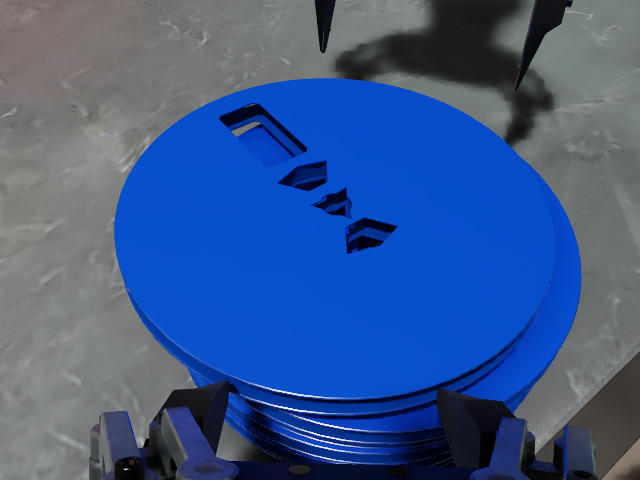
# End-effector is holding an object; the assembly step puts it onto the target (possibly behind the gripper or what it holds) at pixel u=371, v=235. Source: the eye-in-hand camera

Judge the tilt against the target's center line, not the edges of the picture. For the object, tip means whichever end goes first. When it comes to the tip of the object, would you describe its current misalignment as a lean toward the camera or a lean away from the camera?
Toward

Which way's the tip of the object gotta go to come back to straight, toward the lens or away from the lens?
Away

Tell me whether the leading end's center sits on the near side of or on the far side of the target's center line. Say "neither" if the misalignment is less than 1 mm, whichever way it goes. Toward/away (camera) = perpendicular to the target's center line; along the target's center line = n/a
Near side

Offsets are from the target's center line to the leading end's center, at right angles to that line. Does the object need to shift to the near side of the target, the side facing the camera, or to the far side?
far

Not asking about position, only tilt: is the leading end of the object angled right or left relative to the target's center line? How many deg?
Left, 1°

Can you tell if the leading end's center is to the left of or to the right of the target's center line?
Left

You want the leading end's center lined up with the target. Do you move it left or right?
Right

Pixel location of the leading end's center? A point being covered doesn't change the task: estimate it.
(334, 223)

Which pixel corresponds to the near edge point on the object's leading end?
(315, 415)

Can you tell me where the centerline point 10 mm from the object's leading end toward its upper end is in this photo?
(335, 206)

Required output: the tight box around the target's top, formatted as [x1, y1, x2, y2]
[164, 101, 582, 432]

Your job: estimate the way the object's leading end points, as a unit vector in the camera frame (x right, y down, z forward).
[-0.03, 0.67, 0.74]

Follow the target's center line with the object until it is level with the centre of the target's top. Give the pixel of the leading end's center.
(334, 236)
